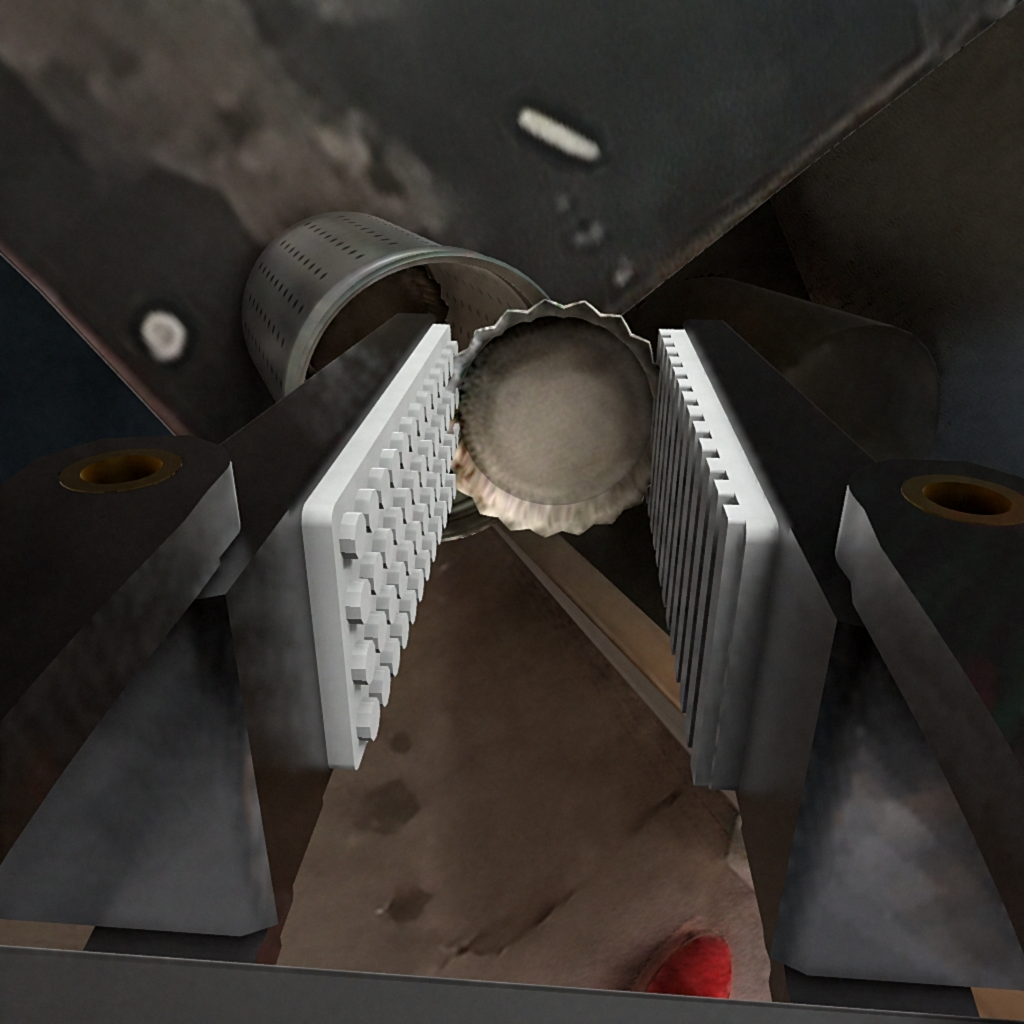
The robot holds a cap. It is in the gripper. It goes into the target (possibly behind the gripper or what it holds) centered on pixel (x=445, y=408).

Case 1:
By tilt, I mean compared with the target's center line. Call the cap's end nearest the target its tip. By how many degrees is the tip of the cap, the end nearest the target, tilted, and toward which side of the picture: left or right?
28° to the right
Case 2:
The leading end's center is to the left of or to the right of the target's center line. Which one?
right
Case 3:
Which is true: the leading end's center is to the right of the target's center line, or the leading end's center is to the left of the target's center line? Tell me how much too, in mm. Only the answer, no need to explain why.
12.6 mm right
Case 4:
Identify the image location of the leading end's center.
(555, 411)
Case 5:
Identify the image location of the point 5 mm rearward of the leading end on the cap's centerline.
(553, 423)
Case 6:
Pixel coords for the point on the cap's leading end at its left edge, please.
(453, 411)
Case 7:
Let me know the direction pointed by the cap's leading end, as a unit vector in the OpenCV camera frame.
[0.07, -0.40, 0.91]
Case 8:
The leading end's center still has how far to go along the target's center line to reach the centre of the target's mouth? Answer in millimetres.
5.4 mm
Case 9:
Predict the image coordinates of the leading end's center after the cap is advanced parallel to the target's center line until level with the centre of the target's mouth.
(536, 398)
